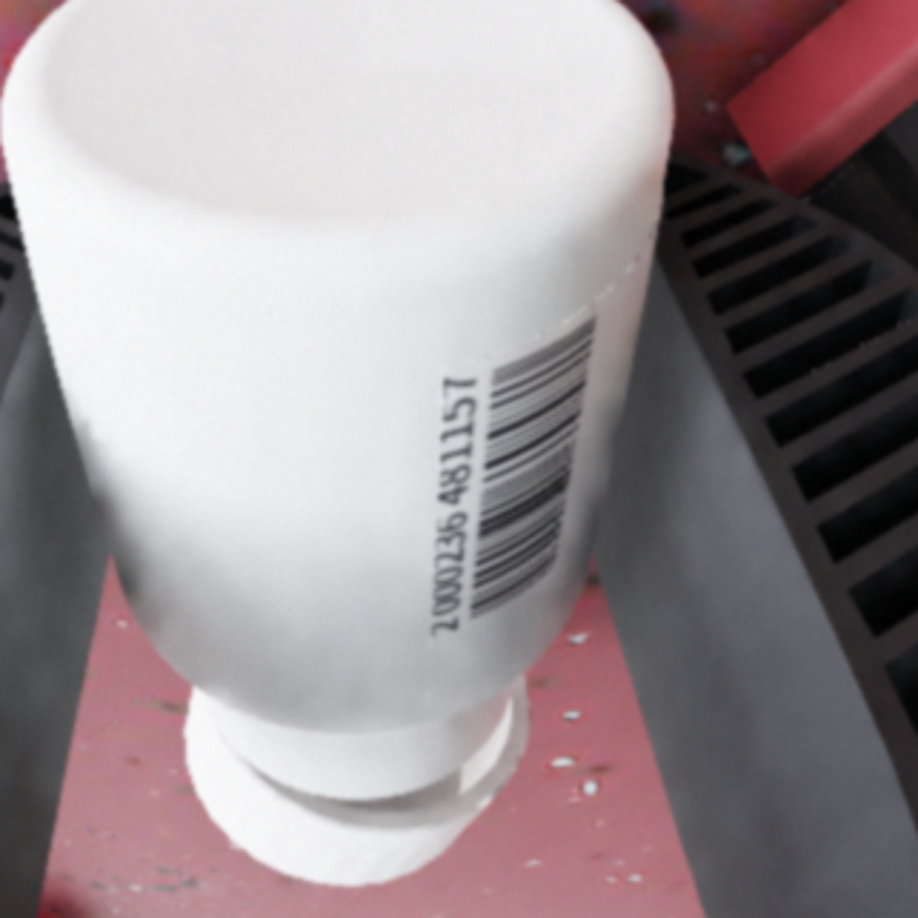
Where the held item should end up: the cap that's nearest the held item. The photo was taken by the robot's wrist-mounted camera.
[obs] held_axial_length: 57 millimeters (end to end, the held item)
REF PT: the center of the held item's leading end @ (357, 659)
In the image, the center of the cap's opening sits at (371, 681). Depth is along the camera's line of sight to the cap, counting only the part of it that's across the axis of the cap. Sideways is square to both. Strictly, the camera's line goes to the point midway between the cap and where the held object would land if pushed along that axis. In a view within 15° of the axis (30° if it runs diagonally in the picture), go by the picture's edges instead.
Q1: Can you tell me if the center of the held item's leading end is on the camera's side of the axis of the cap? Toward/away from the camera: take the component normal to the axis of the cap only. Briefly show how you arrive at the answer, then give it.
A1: Leading end at (357, 659), cap at (371, 681)
Gap along the axis ≈ 6.9 mm
Pushed straight in, it lands at (338, 698)
Its miss has a component of 29.9 px towards the camera
Scale that way ≈ 9.19 px/mm
Offset = 29.9 / 9.19 = 3.3 mm
Final answer: Yes
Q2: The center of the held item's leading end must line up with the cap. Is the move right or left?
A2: Right
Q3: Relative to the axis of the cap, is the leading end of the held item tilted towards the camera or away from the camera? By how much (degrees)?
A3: Away, 7 degrees
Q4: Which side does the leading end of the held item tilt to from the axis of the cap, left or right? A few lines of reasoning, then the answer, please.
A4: Leading end at (357, 659)
50 mm back along its center line: (338, 161)
If it were straight, that would be at (583, 176)
The difference has a component of 220.8 px left
At about 18.47 px/mm, that's 220.8 / 18.47 = 12.0 mm
Its rear end leans asin(12.0 / 50) = 14° that way, so its leading end points right
Final answer: Right
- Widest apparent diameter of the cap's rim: 294 px
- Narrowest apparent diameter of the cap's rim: 237 px
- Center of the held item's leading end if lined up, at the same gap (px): (392, 642)
